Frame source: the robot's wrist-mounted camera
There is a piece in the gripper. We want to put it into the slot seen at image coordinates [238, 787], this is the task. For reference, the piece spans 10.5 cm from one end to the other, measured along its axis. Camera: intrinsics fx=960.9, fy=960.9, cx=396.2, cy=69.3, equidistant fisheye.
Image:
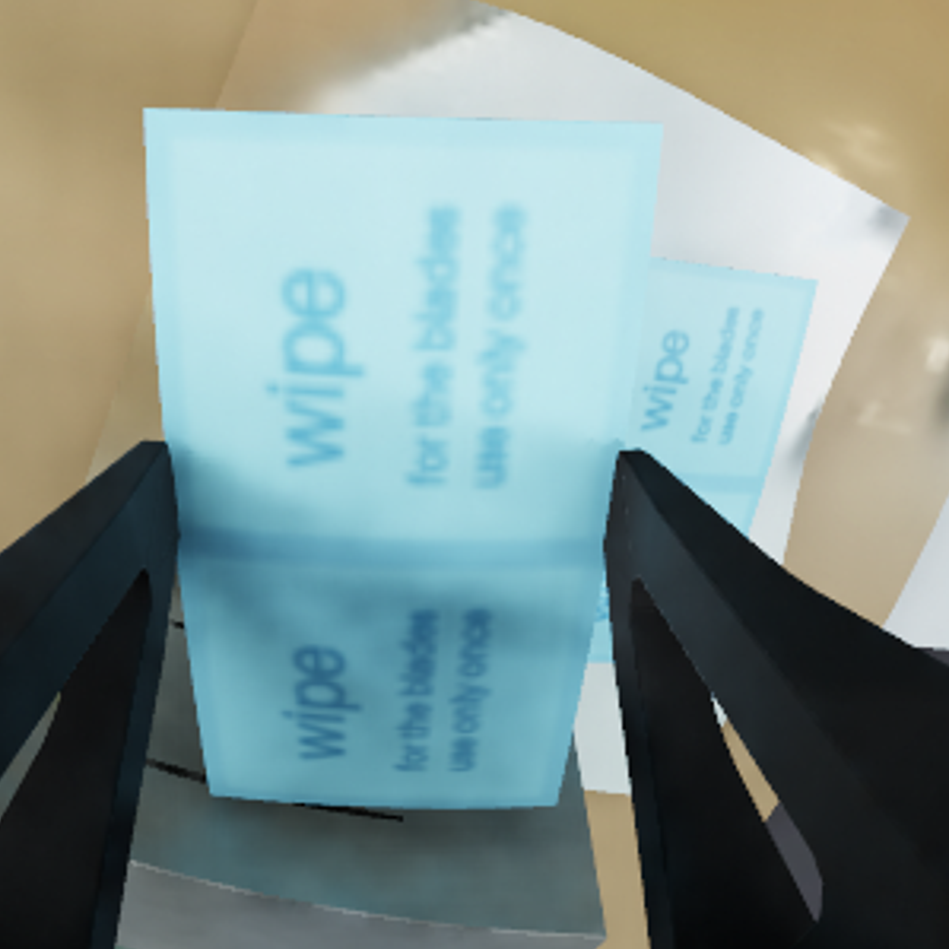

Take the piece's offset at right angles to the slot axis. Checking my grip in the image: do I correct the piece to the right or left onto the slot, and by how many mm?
Left, 20.6 mm
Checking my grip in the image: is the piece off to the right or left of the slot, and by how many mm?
Right, 20.6 mm
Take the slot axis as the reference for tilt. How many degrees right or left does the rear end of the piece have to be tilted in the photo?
15° right.
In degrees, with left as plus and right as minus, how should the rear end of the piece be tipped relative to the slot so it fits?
-15°
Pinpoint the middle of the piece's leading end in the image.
(382, 806)
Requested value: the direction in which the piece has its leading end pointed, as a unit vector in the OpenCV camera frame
[-0.03, 0.98, 0.19]
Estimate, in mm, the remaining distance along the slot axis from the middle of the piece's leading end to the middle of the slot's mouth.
7.5 mm
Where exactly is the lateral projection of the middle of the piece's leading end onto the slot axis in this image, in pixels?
(248, 762)
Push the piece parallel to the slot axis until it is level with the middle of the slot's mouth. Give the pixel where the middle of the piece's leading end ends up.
(368, 830)
